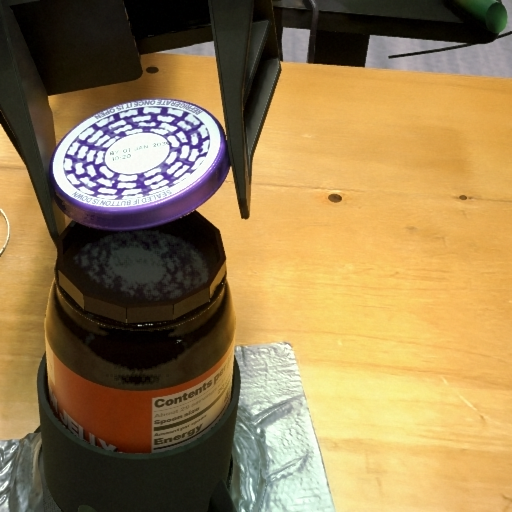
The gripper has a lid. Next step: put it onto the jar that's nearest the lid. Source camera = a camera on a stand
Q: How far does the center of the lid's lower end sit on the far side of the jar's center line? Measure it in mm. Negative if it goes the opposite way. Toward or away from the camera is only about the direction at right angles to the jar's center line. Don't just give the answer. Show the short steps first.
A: Leading end at [141, 170], jar at [141, 248]
Gap along the axis ≈ 11.7 mm
Pushed straight on, it lands at [141, 195]
Its miss has a component of 53.5 px away from the camera
Scale that way ≈ 1.76 px/mm
Offset = 53.5 / 1.76 = 30.4 mm
So: 30.4
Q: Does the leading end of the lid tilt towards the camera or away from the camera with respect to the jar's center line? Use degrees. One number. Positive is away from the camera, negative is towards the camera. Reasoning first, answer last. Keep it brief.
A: Leading end at [141, 170]
10 mm back along its center line: [135, 148]
If it were straight, that would be at [142, 148]
The difference has a component of 0.4 px towards the camera
At about 1.63 px/mm, that's 0.4 / 1.63 = 0.2 mm
Its tail end leans asin(0.2 / 10) = 1° that way, so its leading end points away from the camera
So: 1
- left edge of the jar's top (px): [54, 248]
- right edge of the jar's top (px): [226, 249]
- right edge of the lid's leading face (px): [231, 155]
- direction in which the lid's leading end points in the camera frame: [0.14, 0.72, 0.68]
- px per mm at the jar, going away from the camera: 1.9
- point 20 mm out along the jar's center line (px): [141, 204]
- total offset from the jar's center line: 30.4 mm
